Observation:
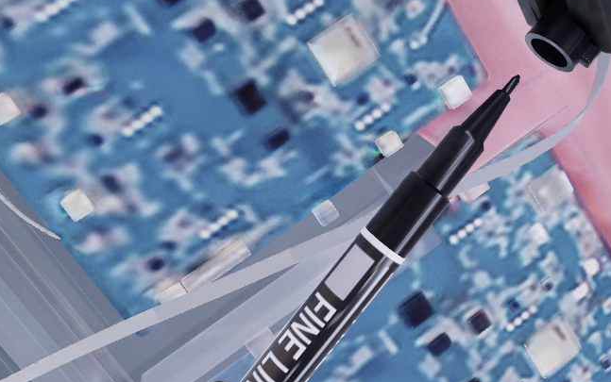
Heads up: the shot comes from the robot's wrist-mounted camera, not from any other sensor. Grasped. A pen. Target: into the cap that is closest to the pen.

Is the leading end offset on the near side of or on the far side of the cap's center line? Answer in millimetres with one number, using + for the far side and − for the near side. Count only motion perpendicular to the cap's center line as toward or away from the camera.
+0.2
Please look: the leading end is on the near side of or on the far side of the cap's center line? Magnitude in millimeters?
far side, 0.2 mm
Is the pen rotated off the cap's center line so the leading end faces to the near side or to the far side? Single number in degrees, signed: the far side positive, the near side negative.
-8
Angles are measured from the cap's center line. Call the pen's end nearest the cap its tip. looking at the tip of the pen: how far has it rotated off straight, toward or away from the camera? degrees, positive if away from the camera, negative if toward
-8°
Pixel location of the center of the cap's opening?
(549, 52)
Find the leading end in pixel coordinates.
(519, 75)
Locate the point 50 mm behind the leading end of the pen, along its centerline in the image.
(352, 282)
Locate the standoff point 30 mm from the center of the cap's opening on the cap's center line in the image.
(448, 175)
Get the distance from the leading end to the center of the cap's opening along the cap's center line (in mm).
7.0 mm
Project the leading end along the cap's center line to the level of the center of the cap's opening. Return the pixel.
(542, 47)
